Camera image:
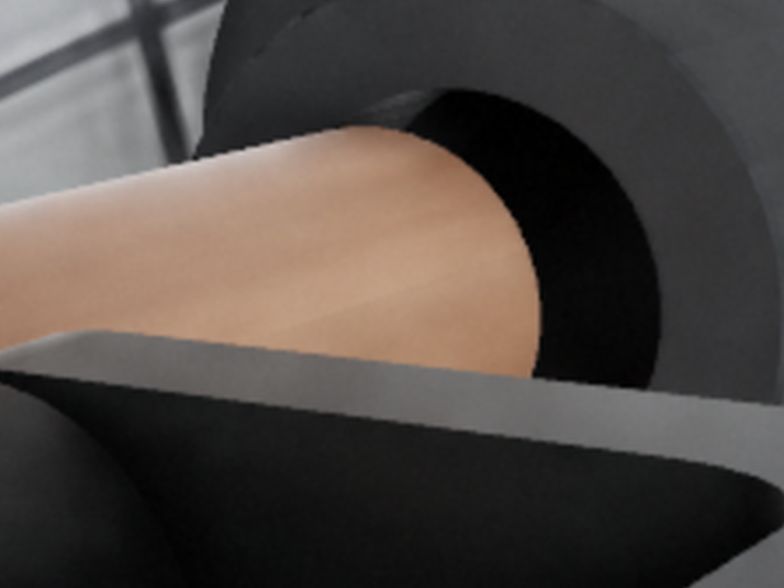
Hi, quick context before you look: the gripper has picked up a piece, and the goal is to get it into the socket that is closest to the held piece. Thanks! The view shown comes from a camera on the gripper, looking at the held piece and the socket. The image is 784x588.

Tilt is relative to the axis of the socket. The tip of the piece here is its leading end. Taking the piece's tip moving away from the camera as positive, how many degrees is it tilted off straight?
-3°
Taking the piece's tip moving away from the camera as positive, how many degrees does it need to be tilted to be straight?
3°
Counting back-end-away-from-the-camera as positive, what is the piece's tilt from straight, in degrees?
3 degrees
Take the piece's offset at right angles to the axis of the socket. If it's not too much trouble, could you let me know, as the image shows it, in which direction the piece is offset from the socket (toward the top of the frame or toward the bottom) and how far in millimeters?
Toward the top of the frame, 1.8 mm
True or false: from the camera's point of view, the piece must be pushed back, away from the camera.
False
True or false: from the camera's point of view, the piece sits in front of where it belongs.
False
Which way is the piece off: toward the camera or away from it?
Away from the camera, 4.4 mm.
